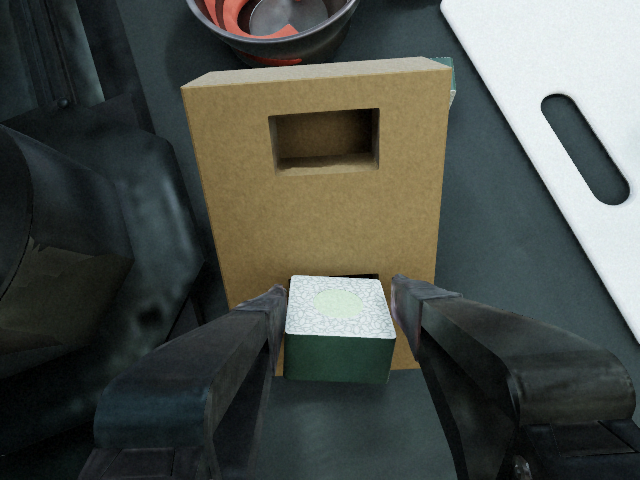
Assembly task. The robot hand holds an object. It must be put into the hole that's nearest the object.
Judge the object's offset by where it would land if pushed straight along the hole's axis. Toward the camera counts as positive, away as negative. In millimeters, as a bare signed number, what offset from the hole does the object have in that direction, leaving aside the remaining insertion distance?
1.5
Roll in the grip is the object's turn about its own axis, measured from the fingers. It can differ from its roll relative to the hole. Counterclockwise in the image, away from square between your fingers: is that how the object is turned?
No
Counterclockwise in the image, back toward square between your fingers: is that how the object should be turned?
Yes
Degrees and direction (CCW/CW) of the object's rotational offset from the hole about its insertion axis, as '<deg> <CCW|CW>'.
8 CW
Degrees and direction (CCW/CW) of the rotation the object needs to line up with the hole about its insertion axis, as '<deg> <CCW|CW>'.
8 CCW
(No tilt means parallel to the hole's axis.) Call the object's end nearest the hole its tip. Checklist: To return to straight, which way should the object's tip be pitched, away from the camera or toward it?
The tip should be pitched 3° toward the camera.
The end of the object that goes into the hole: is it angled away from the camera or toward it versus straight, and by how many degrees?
Away from the camera, 3°
